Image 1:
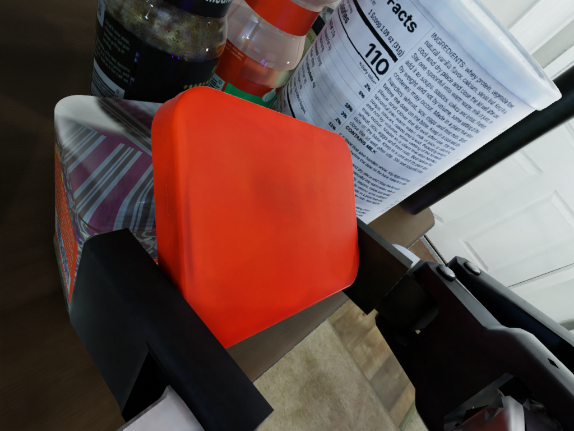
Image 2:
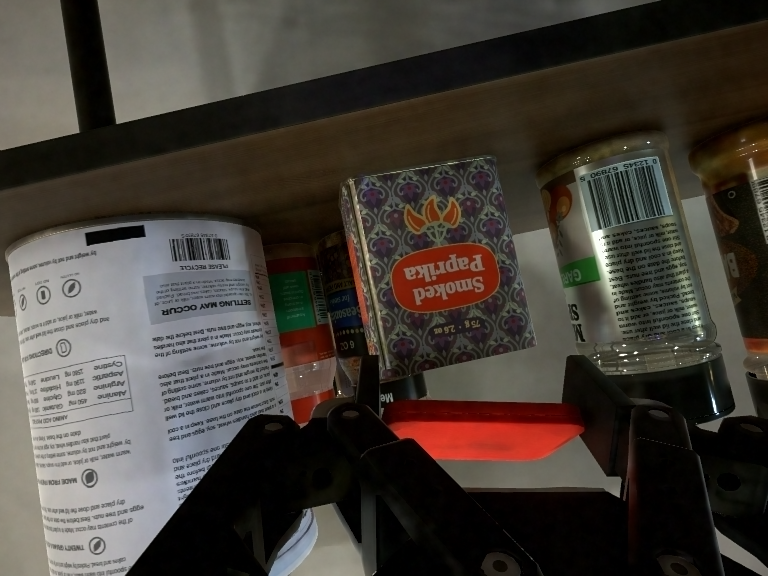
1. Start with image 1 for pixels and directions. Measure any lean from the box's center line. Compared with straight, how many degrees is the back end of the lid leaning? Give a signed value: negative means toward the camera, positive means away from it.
-9.5°
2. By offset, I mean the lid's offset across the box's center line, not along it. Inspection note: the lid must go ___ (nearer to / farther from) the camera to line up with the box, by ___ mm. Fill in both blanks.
Farther from, 17.7 mm
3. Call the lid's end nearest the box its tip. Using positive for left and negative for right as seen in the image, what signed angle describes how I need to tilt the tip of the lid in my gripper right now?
-29.5°
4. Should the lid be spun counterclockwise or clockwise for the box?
Counterclockwise
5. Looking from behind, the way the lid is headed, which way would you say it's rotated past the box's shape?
Clockwise.
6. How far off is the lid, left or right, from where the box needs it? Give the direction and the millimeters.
27.1 mm right
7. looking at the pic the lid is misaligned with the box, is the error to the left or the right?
to the right
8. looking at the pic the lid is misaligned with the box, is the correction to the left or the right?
to the left
